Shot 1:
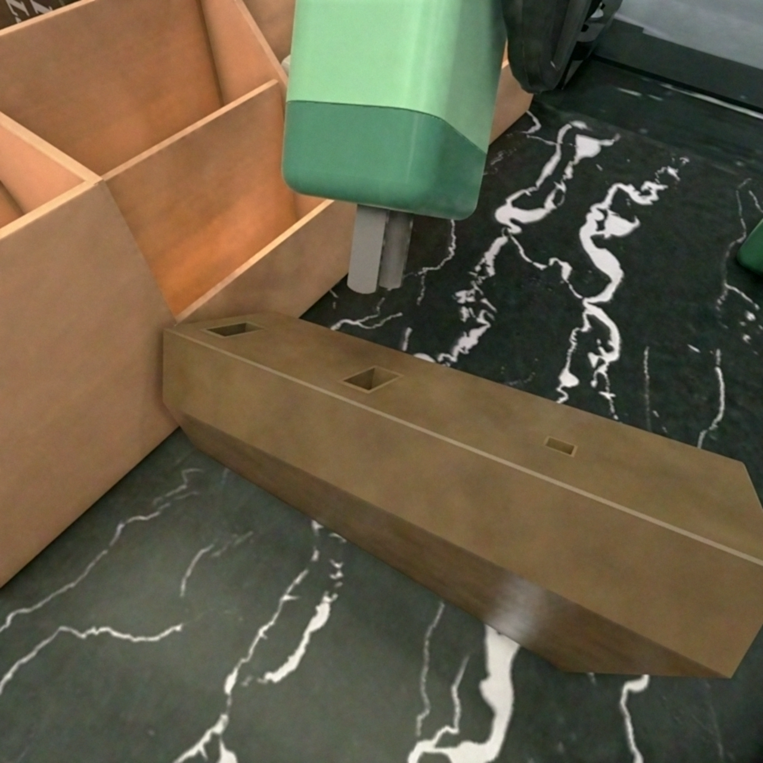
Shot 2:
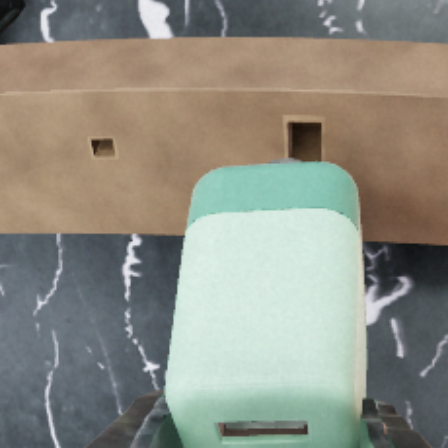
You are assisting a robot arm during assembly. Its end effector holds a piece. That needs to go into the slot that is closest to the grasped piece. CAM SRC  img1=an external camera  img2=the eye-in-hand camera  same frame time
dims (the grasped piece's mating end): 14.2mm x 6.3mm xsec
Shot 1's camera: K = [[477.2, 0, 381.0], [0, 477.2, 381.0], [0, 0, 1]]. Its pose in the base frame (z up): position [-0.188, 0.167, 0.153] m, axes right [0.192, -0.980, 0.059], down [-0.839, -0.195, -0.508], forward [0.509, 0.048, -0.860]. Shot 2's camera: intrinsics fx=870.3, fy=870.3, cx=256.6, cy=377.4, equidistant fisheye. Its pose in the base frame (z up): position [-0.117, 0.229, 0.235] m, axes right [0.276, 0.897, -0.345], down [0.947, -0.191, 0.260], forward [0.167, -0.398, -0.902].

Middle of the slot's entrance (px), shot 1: (372, 378)
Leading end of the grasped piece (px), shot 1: (375, 290)
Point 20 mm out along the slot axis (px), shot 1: (386, 295)
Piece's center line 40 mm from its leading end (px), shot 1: (407, 67)
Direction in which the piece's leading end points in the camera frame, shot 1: [-0.15, 0.93, 0.33]
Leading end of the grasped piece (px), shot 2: (289, 186)
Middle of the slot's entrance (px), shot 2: (304, 150)
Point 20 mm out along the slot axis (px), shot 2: (299, 212)
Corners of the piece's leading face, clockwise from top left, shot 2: (267, 158), (301, 156), (309, 213), (277, 214)
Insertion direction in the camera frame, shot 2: [0.09, -0.80, 0.59]
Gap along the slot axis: 22.2 mm
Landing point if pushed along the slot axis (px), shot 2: (296, 118)
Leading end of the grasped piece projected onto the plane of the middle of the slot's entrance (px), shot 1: (359, 389)

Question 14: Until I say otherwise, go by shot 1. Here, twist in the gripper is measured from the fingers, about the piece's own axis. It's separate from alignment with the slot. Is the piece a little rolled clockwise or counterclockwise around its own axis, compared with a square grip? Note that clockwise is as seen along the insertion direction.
Counterclockwise

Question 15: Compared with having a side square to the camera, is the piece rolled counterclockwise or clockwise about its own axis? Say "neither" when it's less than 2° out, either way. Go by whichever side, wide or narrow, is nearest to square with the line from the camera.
Clockwise

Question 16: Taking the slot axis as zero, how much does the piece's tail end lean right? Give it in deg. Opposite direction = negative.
-1

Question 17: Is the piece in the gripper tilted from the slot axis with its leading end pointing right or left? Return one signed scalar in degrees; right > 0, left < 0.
1

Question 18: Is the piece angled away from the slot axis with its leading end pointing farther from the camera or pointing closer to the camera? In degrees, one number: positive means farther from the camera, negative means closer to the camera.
-1

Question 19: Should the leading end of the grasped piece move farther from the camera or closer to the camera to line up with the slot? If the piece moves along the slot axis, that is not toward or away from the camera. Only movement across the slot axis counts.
Farther

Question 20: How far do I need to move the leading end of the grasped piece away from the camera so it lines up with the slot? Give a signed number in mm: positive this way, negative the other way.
8.3
